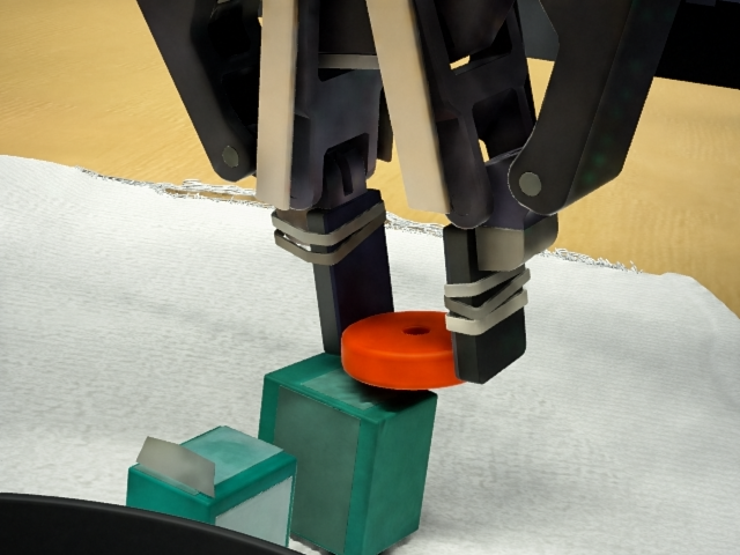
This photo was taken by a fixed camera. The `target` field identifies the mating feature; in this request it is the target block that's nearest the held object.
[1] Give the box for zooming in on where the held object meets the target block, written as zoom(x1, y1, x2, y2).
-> zoom(200, 115, 640, 555)
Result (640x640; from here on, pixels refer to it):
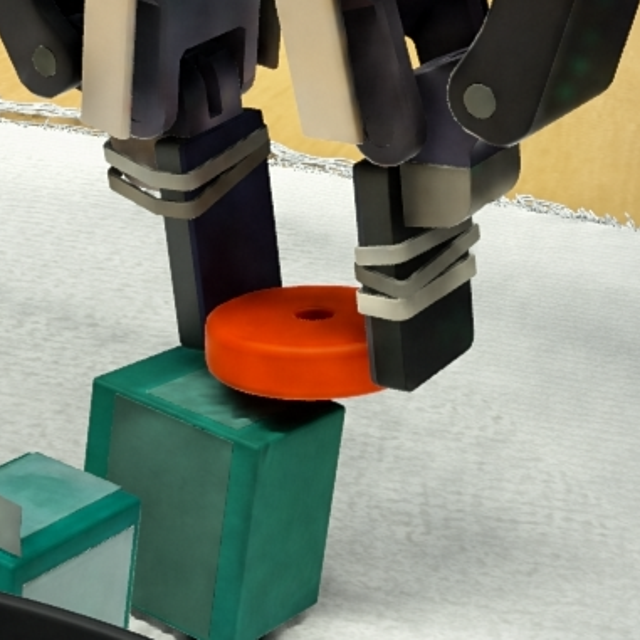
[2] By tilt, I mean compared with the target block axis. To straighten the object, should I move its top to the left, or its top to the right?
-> Top to the right
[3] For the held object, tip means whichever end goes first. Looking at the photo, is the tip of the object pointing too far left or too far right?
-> It's pointing too far right.
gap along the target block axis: 5.5 mm
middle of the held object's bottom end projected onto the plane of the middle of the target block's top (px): [310, 396]
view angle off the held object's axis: 71.1°
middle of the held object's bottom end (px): [315, 366]
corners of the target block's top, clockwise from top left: [92, 372], [188, 336], [349, 399], [258, 441]
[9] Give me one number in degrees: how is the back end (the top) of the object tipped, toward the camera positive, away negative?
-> -2.9°
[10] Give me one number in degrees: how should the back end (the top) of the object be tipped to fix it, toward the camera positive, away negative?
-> +2.9°
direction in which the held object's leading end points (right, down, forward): [0.03, 0.96, 0.26]
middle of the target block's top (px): [221, 386]
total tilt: 8.9°
